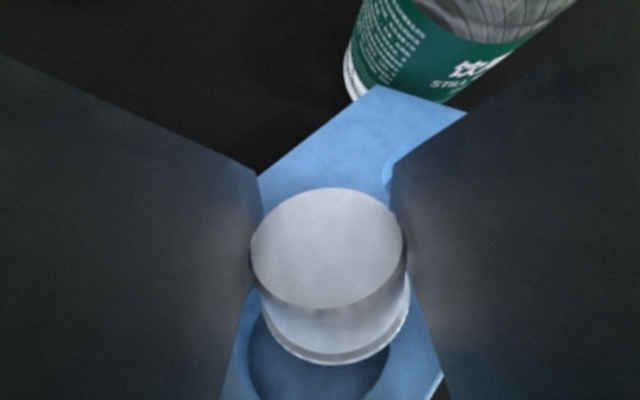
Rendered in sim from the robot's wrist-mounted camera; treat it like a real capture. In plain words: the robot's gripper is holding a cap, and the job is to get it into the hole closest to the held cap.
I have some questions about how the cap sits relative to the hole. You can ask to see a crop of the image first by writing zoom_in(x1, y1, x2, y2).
zoom_in(50, 10, 440, 400)
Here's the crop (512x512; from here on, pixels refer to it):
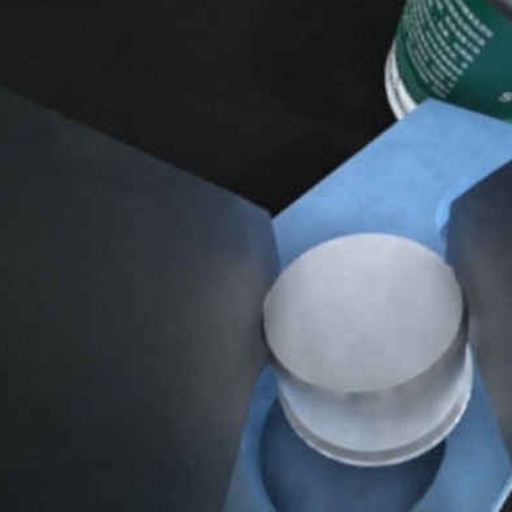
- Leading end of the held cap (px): (373, 365)
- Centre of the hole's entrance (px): (342, 414)
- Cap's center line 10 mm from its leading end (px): (366, 330)
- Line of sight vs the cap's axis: 31°
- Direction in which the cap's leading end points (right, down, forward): [0.13, 0.71, 0.69]
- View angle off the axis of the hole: 23°
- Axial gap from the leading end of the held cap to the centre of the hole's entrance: 3.7 mm
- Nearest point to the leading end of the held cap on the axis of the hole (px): (338, 406)
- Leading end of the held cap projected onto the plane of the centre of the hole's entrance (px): (375, 375)
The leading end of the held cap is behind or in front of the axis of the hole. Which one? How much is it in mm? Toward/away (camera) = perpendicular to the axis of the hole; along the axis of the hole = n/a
4.8 mm behind
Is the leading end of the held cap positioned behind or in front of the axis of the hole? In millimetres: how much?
4.8 mm behind
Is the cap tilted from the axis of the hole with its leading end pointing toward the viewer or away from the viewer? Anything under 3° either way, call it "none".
Toward
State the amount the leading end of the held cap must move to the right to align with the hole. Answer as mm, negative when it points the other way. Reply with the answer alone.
-7.2
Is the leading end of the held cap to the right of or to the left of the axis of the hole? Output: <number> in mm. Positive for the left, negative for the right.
-7.2
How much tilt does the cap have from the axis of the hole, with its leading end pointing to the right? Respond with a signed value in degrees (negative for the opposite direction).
-1
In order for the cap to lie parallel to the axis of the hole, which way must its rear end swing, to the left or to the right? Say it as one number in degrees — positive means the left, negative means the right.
1
